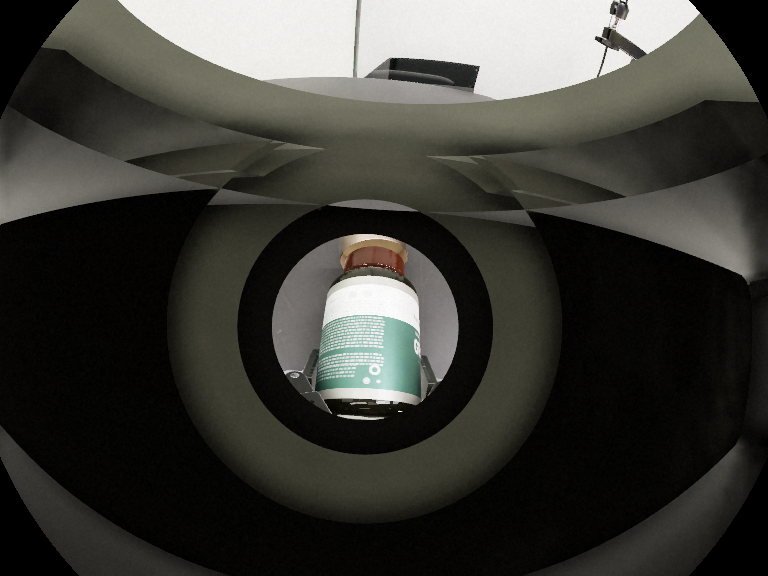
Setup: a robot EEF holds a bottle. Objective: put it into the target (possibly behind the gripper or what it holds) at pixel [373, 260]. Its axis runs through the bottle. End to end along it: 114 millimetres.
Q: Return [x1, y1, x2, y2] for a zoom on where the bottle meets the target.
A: [190, 210, 500, 520]
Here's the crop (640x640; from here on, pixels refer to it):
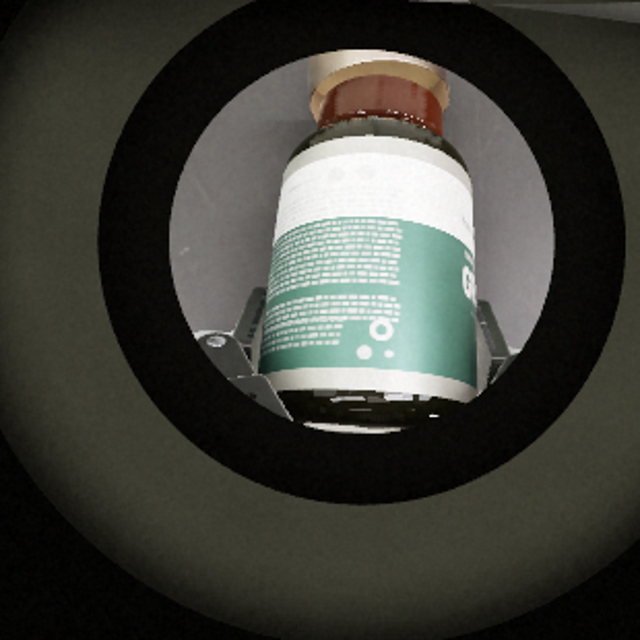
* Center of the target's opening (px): (379, 103)
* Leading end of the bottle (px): (380, 116)
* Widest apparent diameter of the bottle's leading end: 123 px
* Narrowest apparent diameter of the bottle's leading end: 76 px
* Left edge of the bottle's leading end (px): (320, 116)
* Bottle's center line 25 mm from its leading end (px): (377, 173)
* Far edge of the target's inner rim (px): (382, 140)
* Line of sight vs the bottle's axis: 51.9°
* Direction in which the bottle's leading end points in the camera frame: [0.03, -0.83, 0.56]
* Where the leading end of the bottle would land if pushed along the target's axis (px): (379, 103)
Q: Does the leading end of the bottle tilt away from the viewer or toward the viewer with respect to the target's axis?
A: Away
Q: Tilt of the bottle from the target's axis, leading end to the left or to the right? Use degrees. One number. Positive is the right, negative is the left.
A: 6.4
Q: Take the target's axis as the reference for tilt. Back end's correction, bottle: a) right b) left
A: a
